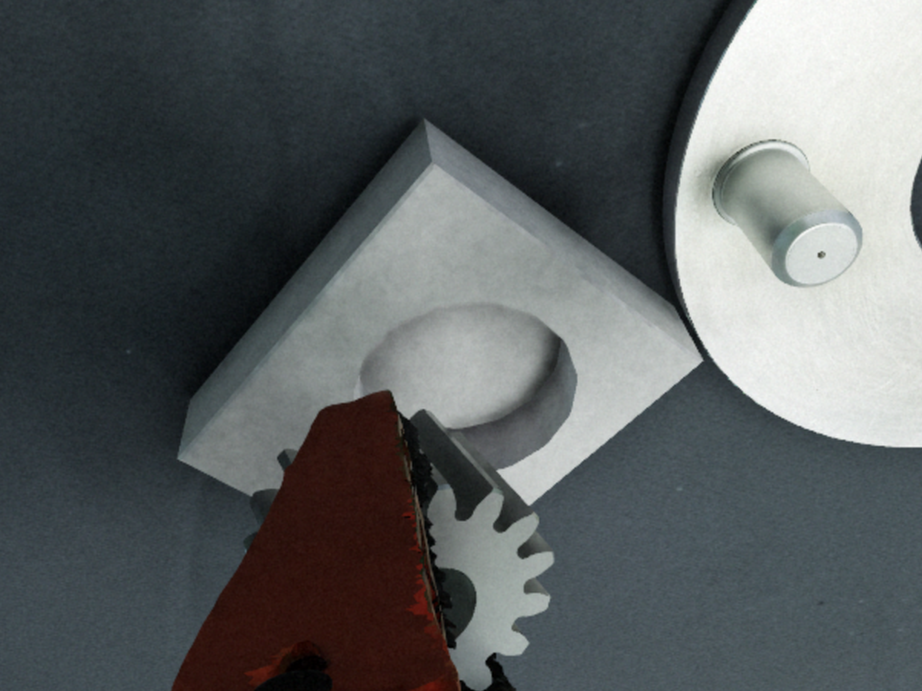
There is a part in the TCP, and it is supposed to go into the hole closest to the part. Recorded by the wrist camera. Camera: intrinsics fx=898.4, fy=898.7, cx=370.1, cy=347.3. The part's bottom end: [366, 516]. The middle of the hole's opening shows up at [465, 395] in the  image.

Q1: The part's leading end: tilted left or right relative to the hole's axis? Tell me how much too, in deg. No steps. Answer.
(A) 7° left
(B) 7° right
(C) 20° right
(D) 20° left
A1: D
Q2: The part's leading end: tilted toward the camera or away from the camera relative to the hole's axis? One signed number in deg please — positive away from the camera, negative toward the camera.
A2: +9
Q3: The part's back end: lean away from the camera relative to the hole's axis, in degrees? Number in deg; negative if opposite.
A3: -9
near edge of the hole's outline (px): [460, 301]
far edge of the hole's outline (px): [469, 476]
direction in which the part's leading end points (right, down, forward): [-0.35, -0.39, 0.85]
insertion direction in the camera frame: [-0.02, -0.58, 0.81]
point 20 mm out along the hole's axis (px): [477, 466]
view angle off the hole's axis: 39°
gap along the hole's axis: 30 mm
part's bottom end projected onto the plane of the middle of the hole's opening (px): [363, 403]
